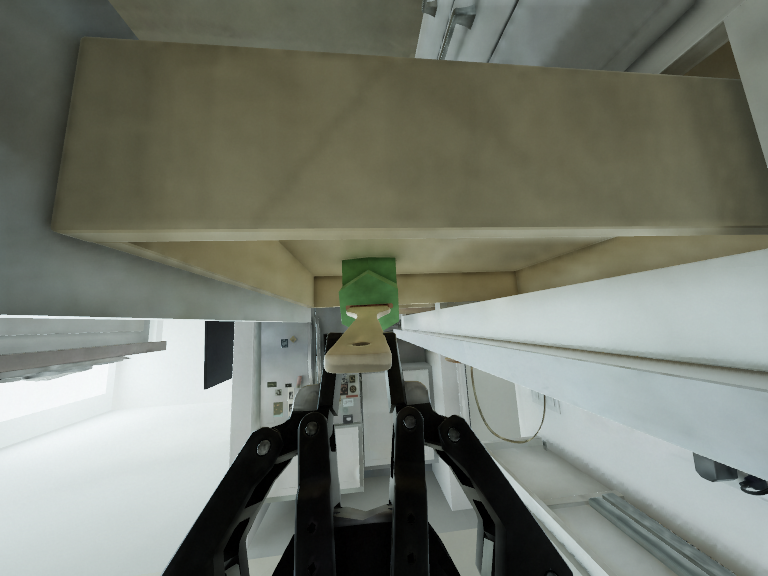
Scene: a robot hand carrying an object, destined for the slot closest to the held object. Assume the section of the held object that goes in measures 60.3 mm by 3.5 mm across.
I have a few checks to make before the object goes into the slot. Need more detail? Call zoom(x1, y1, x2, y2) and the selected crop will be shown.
zoom(290, 260, 450, 420)
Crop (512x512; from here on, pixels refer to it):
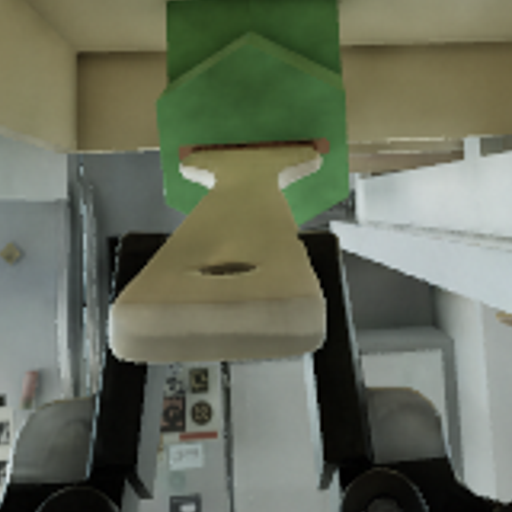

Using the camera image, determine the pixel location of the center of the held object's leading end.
[252, 152]

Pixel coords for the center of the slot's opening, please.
[253, 150]

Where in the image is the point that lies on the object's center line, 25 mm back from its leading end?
[252, 156]

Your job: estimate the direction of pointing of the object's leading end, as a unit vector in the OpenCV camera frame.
[-0.05, 0.01, 1.00]

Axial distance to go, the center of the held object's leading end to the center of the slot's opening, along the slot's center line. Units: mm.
Unclear from this far: roughly 0 to 25 mm. A closer look would settle it.

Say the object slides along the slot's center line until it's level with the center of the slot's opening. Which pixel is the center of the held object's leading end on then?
[253, 149]

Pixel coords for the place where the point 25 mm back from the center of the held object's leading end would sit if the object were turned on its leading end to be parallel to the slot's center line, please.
[249, 169]

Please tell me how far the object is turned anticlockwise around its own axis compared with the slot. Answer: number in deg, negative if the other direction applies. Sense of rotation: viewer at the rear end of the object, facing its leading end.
-1

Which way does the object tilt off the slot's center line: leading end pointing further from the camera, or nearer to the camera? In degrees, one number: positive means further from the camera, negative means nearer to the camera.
15
